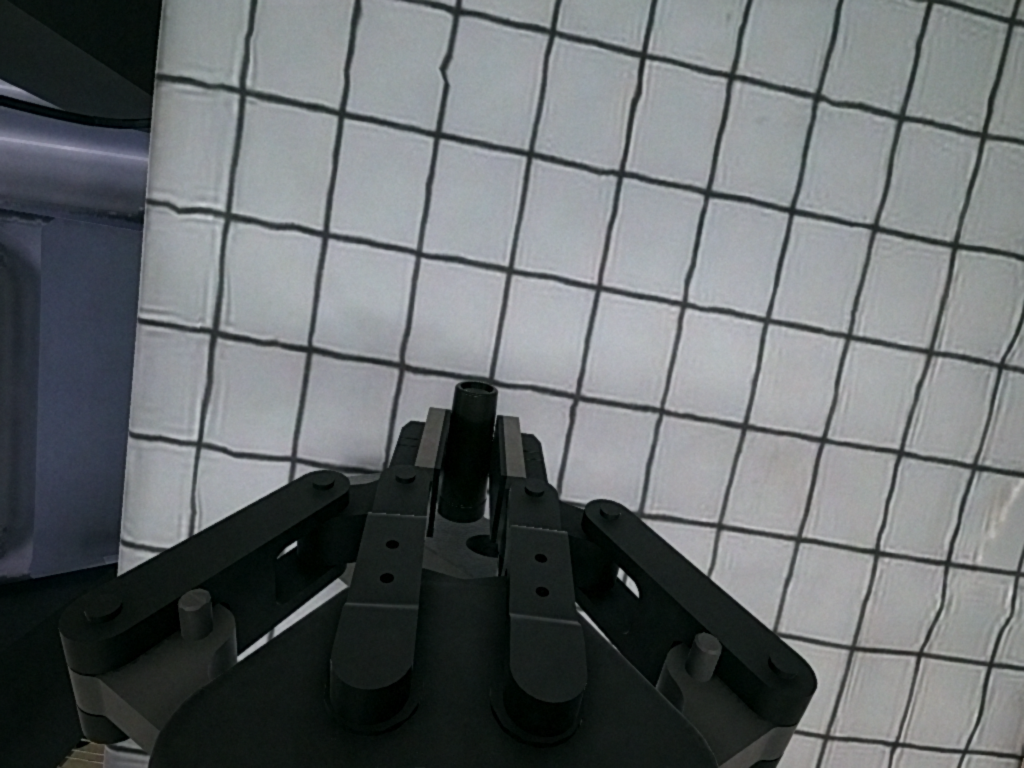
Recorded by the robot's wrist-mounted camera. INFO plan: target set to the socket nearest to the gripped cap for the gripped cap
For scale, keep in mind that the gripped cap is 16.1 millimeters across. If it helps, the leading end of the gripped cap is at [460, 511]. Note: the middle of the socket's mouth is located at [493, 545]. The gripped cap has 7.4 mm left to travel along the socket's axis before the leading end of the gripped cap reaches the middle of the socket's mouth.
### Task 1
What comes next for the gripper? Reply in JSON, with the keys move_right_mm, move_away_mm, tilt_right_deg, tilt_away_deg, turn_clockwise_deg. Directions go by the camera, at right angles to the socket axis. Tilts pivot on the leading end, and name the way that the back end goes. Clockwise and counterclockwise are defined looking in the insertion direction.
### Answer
{"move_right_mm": 12.2, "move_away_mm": -7.5, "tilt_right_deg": 0, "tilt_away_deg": 10, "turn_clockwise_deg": 0}

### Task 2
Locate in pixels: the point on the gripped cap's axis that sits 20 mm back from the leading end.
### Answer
[467, 456]

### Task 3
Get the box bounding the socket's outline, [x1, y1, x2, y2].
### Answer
[465, 534, 520, 557]

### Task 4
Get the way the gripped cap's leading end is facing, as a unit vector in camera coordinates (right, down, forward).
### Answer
[-0.14, 0.94, 0.30]

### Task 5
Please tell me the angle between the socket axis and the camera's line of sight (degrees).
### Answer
67

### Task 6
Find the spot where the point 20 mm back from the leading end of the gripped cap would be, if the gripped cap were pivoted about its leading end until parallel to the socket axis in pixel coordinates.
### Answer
[468, 452]

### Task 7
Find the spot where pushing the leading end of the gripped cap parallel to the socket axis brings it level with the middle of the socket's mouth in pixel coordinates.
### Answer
[457, 532]
